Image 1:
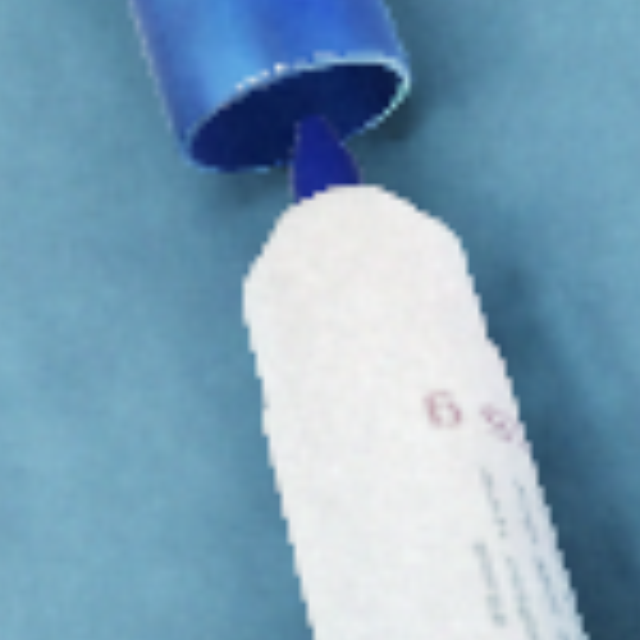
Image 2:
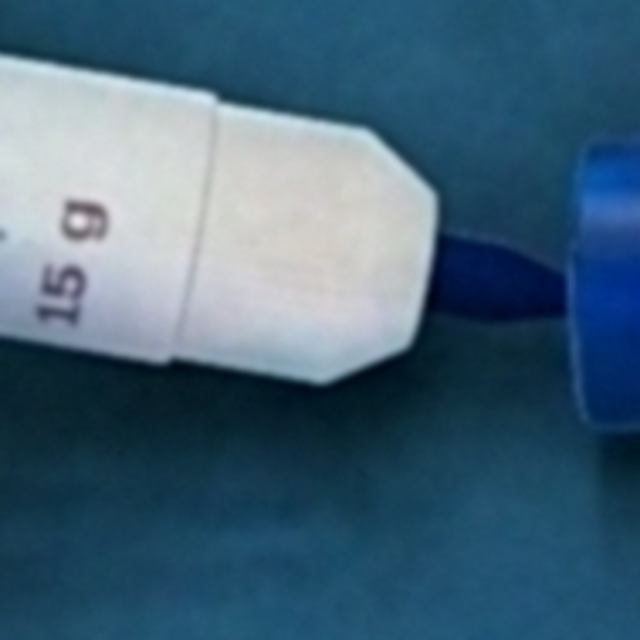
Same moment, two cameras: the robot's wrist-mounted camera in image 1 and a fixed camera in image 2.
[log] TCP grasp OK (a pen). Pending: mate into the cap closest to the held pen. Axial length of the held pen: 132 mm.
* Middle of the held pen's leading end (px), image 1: [311, 126]
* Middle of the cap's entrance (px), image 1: [296, 117]
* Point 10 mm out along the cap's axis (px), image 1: [348, 265]
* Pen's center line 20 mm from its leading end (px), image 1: [383, 393]
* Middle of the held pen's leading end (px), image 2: [573, 297]
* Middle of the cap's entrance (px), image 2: [590, 284]
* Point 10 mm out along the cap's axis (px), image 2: [399, 285]
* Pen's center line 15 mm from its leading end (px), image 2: [288, 246]
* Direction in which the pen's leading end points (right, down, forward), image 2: [0.98, 0.18, 0.09]
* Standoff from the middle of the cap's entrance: 0.0009 m
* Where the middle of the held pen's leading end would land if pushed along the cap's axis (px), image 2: [589, 297]
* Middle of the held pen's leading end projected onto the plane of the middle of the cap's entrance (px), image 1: [307, 113]

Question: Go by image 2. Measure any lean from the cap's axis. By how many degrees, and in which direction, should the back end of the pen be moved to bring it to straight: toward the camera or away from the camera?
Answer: 16°, away from the camera

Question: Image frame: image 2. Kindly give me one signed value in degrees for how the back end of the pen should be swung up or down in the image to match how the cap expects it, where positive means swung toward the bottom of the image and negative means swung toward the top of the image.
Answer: +10°

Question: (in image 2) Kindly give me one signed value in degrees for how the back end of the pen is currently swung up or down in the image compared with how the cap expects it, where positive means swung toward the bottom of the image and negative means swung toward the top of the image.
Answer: -10°

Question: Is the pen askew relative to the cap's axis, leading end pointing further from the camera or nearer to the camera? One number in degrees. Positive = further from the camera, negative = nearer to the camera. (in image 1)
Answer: 18

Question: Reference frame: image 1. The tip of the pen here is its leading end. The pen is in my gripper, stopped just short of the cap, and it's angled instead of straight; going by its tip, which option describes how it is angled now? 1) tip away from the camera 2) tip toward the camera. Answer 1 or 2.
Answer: 1
